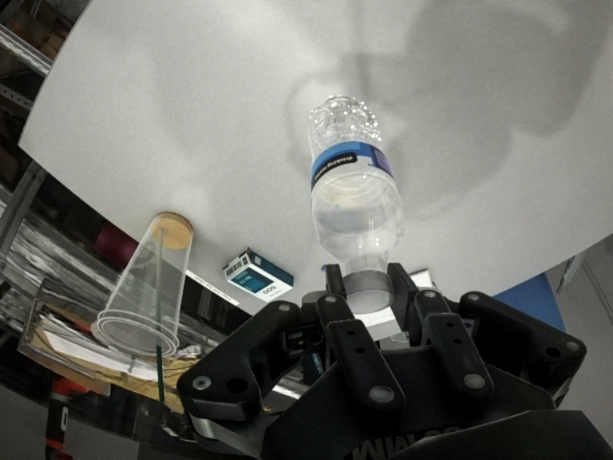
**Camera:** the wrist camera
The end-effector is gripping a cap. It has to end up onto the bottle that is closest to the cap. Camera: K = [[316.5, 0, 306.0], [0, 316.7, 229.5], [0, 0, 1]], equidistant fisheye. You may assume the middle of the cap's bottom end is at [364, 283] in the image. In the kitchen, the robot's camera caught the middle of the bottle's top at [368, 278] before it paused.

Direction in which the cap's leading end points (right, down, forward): [-0.01, -0.78, 0.62]
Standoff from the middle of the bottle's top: 7.0 mm
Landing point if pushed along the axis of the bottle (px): [362, 273]
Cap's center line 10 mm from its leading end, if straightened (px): [366, 299]
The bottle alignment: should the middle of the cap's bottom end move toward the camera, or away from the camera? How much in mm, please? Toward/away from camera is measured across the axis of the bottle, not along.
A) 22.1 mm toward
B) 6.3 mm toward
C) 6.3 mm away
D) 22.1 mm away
C
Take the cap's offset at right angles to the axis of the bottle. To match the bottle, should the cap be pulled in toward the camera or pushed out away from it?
Pushed out
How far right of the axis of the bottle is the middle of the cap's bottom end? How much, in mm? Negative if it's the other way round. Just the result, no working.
-2.7
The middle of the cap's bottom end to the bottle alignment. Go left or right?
Right
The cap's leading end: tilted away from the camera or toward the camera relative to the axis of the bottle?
Toward
